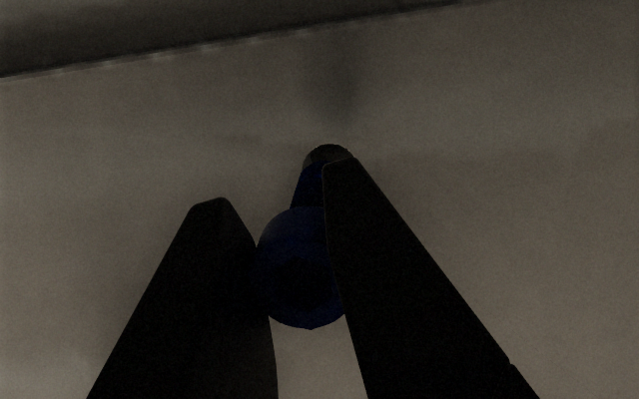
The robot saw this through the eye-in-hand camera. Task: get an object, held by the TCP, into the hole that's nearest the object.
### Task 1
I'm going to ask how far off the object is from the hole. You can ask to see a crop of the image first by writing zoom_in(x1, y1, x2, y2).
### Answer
zoom_in(240, 110, 430, 300)
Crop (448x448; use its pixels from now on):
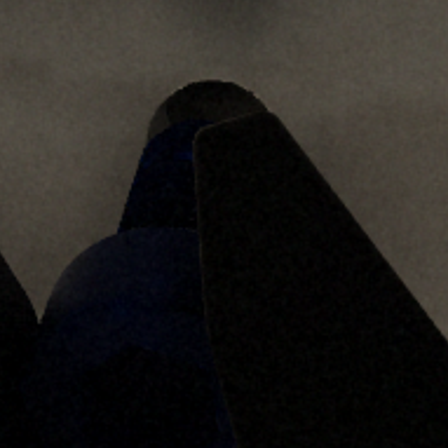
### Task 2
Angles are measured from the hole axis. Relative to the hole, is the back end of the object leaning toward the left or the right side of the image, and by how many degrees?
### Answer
Toward the left side, 2 degrees
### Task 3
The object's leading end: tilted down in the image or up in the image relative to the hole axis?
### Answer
Up
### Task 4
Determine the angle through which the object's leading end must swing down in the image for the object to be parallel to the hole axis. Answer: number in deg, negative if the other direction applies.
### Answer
10
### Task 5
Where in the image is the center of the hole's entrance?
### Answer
[213, 145]
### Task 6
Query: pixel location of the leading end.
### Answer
[201, 174]
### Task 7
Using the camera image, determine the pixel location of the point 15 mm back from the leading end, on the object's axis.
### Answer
[176, 284]
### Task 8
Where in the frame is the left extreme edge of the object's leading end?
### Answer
[137, 172]
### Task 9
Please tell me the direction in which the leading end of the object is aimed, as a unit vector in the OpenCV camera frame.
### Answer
[0.10, -0.43, 0.90]
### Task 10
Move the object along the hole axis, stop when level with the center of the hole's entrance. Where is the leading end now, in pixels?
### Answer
[210, 142]
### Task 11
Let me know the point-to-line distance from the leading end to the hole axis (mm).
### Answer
0.3
